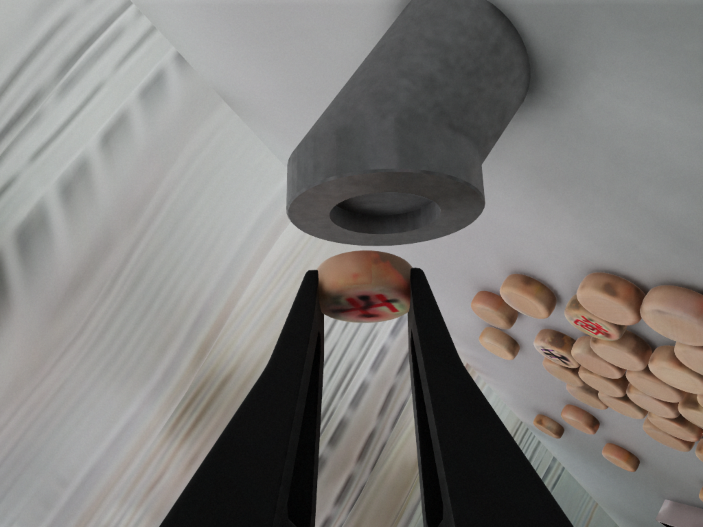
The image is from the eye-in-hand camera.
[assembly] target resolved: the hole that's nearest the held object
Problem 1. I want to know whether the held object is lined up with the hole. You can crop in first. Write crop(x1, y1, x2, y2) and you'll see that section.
crop(220, 80, 520, 380)
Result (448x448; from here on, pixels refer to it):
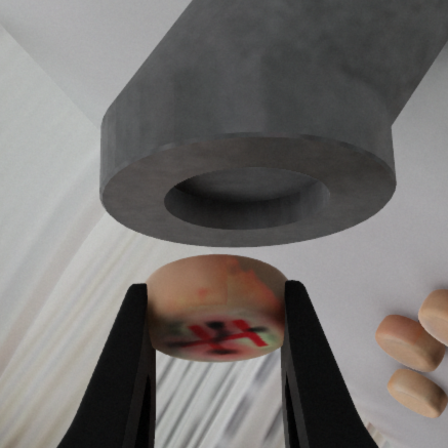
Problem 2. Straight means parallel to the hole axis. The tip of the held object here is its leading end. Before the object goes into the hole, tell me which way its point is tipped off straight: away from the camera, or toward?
Away
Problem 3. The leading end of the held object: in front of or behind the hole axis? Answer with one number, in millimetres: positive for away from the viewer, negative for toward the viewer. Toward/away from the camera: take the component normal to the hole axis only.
-4
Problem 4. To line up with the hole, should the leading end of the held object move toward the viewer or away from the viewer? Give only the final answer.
Away
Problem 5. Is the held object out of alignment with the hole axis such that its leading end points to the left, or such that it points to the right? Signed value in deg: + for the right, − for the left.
0
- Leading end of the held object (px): (216, 285)
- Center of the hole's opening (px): (246, 201)
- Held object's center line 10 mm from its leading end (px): (217, 337)
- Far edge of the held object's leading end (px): (218, 315)
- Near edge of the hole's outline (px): (247, 167)
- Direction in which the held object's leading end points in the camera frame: [0.00, -0.89, 0.45]
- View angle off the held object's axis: 64°
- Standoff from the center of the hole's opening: 17 mm
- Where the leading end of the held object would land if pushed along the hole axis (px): (214, 195)
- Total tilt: 10°
